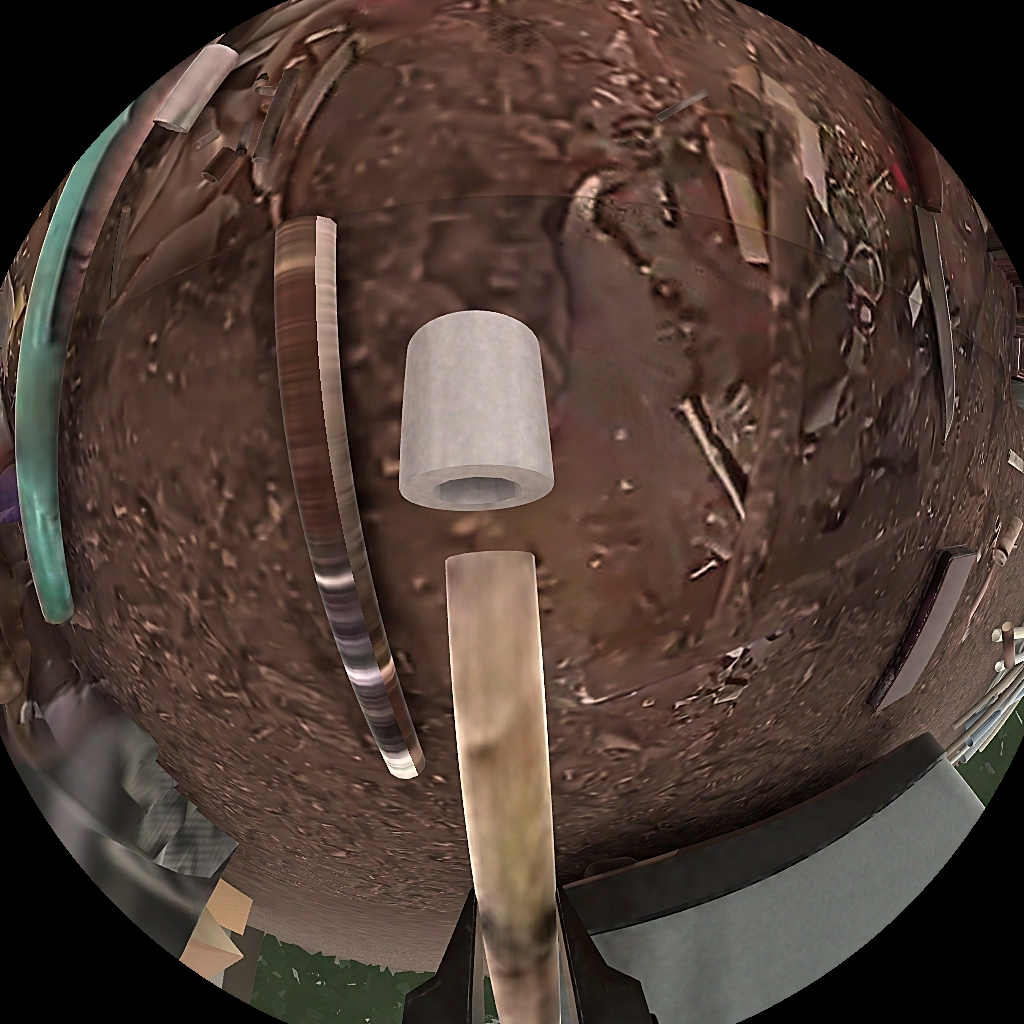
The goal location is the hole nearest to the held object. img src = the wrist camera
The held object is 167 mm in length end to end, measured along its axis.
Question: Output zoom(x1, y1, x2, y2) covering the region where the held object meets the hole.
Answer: zoom(260, 450, 700, 890)
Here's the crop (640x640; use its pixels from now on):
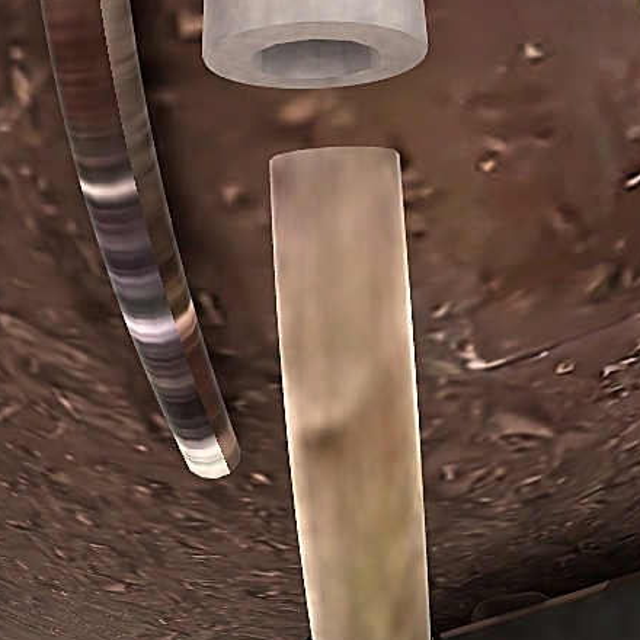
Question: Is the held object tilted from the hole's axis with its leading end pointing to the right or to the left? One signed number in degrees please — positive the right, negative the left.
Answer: 0
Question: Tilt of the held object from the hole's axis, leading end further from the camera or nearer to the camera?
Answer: further
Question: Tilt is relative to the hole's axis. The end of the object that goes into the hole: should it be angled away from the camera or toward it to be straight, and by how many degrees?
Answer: Toward the camera, 2°
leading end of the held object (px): (334,158)
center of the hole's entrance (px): (315,61)
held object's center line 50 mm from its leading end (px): (358,494)
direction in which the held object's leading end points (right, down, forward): [-0.07, -0.96, 0.27]
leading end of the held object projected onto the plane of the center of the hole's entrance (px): (330,61)
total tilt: 2°
